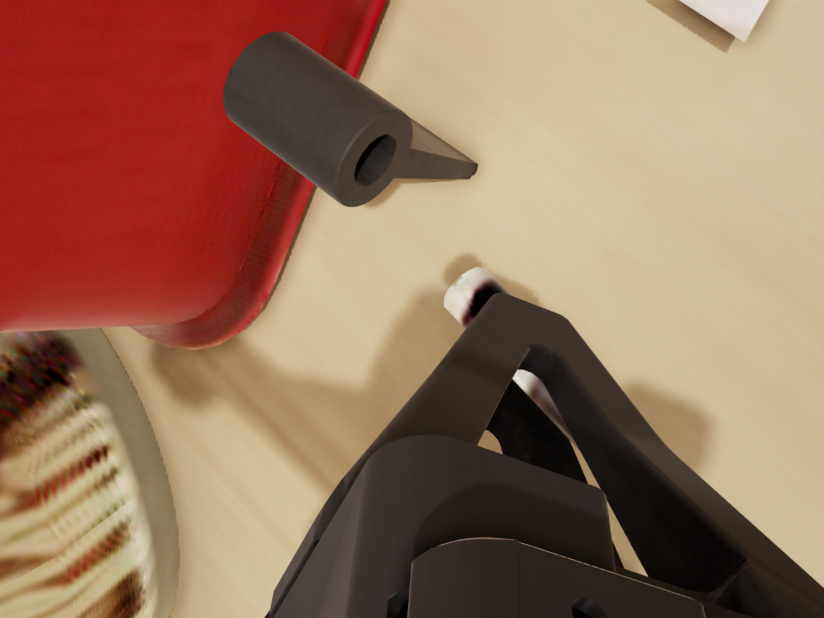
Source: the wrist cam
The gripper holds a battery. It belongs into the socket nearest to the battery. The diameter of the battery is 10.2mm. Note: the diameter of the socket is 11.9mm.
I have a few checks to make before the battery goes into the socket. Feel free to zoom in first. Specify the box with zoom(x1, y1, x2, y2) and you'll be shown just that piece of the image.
zoom(220, 0, 590, 370)
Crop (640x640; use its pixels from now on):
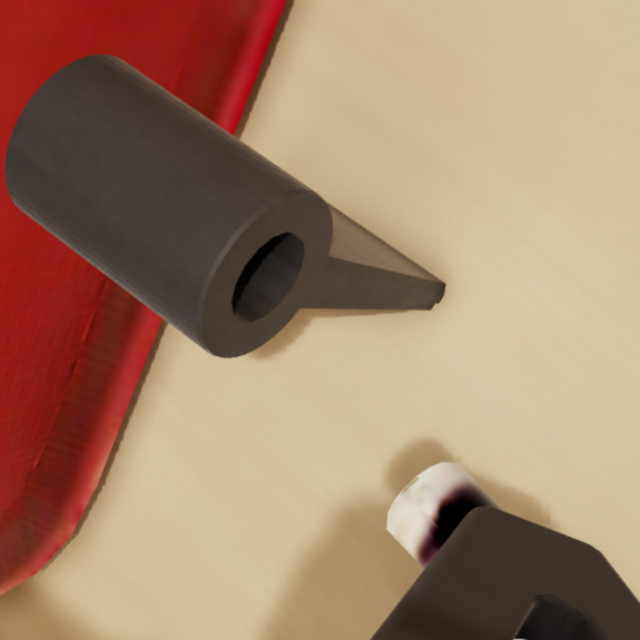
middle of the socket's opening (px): [268, 278]
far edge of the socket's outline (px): [287, 293]
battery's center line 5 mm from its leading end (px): [445, 520]
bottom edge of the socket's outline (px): [237, 320]
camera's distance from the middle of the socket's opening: 18.4 cm
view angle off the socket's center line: 61°
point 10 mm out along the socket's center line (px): [331, 323]
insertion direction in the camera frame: [-0.73, -0.58, 0.37]
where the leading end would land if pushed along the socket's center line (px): [208, 333]
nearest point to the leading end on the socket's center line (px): [475, 427]

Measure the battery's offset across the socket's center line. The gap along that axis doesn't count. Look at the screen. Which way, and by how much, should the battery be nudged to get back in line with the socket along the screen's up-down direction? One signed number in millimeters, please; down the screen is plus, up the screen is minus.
-9.2 mm

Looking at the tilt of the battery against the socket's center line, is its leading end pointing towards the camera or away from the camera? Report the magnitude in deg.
away, 3°

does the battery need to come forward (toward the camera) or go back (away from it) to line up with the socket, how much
back, 3.9 mm

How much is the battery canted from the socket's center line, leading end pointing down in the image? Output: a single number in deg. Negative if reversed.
-8

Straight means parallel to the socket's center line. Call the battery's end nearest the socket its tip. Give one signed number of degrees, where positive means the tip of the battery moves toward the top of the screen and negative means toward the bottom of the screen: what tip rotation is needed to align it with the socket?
-8
